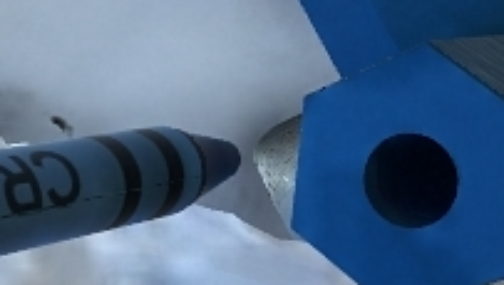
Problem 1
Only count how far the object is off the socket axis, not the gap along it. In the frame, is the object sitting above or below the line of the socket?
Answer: Above

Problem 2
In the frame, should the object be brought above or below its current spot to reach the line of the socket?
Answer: Below

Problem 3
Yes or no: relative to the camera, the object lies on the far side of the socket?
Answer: Yes

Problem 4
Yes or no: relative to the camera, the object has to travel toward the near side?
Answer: Yes
